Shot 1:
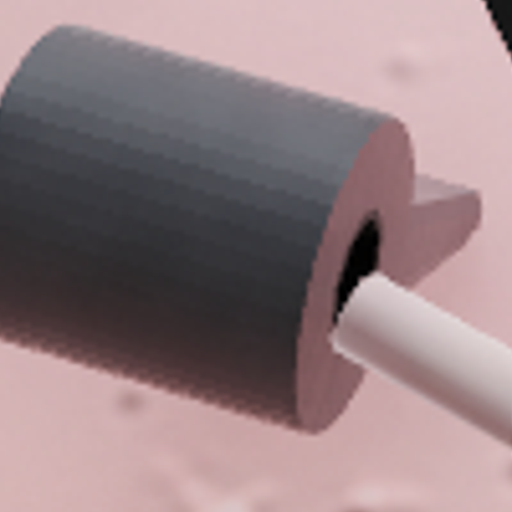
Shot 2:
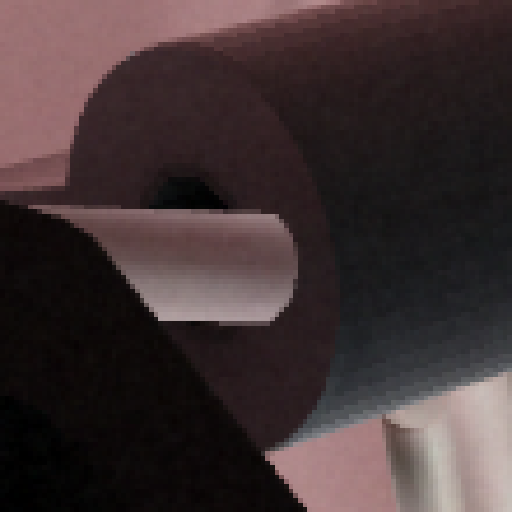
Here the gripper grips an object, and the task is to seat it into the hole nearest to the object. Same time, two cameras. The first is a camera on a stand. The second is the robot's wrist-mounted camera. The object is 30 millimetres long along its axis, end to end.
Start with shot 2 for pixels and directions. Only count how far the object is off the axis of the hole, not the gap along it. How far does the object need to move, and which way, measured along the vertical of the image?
1.6 mm toward the top

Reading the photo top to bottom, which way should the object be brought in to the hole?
Toward the top

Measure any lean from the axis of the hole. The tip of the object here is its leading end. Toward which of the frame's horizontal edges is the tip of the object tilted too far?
Toward the bottom edge

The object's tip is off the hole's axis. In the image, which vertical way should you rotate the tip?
Up

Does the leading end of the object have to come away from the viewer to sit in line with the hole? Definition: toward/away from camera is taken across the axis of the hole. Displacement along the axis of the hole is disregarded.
yes

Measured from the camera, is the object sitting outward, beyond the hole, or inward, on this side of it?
Inward

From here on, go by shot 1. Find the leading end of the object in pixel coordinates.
[349, 308]

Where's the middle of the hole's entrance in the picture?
[357, 279]

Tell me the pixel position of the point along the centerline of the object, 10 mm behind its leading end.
[497, 392]

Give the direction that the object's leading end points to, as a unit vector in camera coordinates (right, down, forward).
[-0.87, -0.49, 0.00]

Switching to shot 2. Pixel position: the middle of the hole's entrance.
[195, 253]

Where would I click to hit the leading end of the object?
[269, 267]

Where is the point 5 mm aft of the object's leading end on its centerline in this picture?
[180, 265]

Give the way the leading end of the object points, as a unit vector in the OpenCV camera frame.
[0.81, 0.02, 0.58]

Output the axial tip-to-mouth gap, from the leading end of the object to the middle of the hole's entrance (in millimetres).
2.0

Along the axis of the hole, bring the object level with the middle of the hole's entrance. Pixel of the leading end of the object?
[302, 257]

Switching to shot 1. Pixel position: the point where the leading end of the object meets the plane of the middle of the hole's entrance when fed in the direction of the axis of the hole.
[317, 298]

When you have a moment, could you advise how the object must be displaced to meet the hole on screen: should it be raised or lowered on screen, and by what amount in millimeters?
Raised, 1.8 mm
